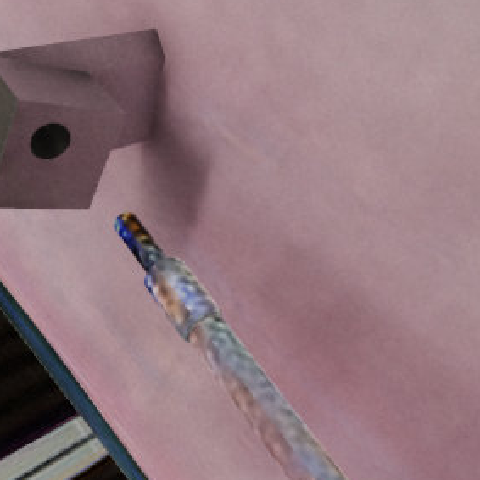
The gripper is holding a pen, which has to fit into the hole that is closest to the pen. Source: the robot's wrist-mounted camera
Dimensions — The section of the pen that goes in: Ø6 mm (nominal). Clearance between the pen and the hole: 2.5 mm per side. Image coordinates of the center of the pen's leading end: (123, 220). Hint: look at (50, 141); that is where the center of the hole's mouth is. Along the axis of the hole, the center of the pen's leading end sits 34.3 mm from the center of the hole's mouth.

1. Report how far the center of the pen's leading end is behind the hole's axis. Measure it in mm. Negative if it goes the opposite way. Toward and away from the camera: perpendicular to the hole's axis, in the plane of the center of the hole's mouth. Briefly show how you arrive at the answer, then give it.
Leading end at (123, 220), hole at (50, 141)
Gap along the axis ≈ 34.3 mm
Pushed straight in, it lands at (64, 144)
Its miss has a component of 10.1 px away from the viewer
Scale that way ≈ 3.04 px/mm
Offset = 10.1 / 3.04 = 3.3 mm
So: 3.3
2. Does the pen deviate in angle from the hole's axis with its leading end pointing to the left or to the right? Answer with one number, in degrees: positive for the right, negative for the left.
1
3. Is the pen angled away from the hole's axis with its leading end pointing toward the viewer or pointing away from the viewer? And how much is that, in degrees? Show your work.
If it were straight, the pen would be seen about 48° from end-on
It's seen about 49° from end-on
Its rear end leans 49 - 48 = 1° away from the viewer, so its leading end points toward the viewer
So: toward, 1°
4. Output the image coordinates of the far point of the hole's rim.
(60, 154)
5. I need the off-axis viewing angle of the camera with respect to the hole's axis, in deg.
39°
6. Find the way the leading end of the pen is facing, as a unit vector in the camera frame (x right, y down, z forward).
[-0.56, -0.64, 0.53]
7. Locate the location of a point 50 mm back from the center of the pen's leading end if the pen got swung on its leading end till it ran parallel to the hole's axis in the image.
(239, 367)
